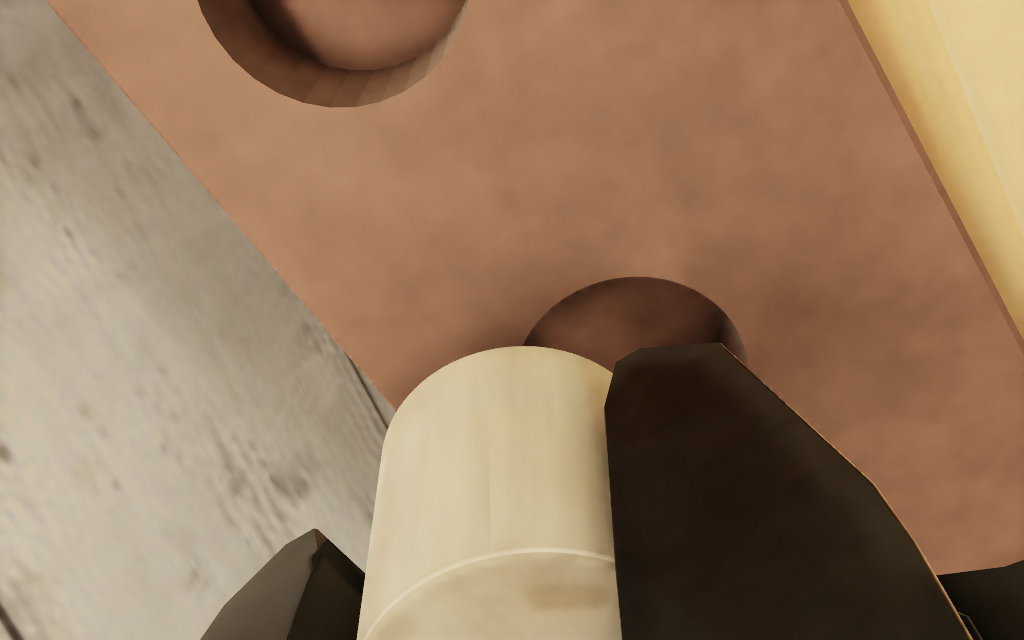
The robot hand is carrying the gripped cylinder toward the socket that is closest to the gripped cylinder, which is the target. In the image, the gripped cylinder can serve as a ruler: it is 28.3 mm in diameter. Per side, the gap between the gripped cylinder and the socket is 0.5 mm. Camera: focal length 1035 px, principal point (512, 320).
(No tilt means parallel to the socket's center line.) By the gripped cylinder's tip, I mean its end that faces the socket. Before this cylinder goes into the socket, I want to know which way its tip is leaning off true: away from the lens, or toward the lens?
Toward the lens
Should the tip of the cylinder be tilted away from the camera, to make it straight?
Yes
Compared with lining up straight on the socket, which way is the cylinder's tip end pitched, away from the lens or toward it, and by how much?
Toward the lens, 2°
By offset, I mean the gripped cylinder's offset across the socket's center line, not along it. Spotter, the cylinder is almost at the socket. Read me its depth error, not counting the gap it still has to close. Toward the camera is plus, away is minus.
+6 mm
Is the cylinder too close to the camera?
Yes.
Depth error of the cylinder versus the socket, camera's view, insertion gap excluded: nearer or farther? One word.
nearer
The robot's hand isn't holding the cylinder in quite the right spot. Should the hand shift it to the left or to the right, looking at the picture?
It should shift it to the right.
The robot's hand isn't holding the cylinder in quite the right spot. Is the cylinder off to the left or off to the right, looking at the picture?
It's off to the left.
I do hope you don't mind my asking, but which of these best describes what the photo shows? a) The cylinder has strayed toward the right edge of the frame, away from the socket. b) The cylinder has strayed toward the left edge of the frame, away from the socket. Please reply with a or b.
b
